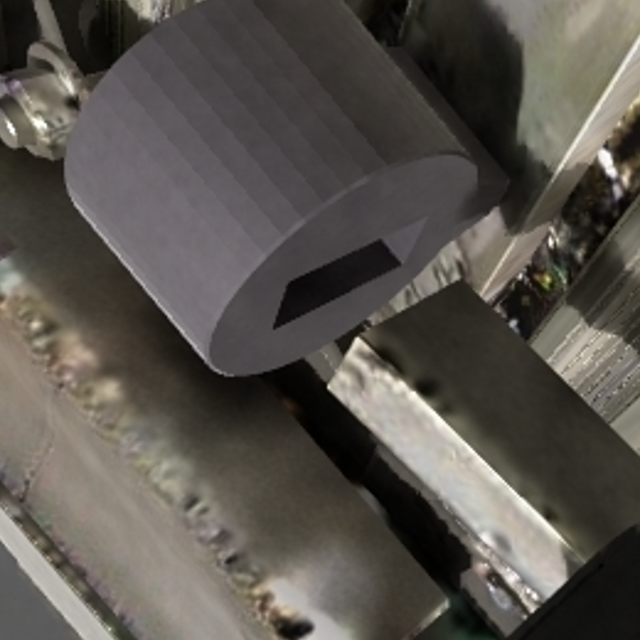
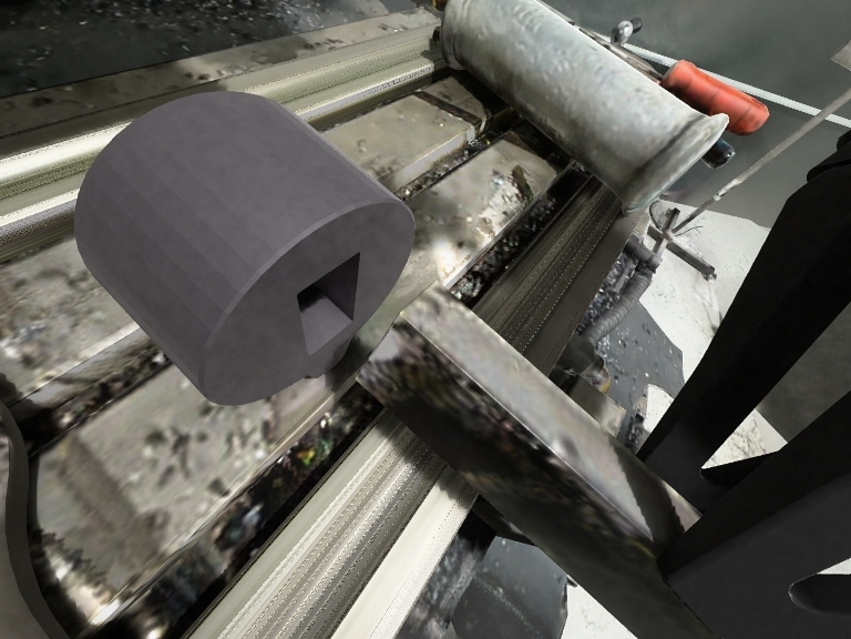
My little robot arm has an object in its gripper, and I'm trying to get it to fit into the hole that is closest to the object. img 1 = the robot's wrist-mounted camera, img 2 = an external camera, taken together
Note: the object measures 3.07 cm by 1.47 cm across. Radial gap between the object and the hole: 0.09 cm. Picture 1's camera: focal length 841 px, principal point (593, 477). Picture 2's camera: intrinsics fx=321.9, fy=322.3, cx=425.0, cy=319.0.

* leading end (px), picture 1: (396, 329)
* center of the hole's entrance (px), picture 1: (351, 272)
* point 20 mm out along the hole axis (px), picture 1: (420, 355)
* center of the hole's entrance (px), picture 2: (331, 310)
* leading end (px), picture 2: (391, 332)
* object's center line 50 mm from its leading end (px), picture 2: (554, 479)
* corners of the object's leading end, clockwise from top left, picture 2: (397, 312), (436, 278), (387, 345), (353, 379)
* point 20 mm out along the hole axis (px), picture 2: (390, 366)
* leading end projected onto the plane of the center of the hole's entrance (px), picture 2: (346, 291)
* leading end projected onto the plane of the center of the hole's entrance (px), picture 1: (343, 264)
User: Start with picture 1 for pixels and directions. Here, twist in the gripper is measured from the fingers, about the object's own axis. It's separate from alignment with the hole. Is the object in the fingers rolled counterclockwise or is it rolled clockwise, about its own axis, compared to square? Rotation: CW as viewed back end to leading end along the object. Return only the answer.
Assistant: counterclockwise
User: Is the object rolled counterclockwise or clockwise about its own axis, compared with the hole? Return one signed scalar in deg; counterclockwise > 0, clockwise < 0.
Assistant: -13
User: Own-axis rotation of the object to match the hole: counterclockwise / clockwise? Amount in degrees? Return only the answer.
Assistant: counterclockwise, 13 deg
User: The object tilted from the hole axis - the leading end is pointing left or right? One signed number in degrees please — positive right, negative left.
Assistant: -6
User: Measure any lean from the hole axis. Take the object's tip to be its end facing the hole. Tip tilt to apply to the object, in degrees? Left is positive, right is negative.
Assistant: -6°
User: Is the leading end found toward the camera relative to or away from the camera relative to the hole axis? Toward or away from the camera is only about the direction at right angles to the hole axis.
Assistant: toward
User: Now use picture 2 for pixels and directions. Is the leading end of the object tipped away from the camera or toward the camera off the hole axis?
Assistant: toward
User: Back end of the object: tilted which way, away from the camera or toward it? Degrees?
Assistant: Away from the camera, 6°
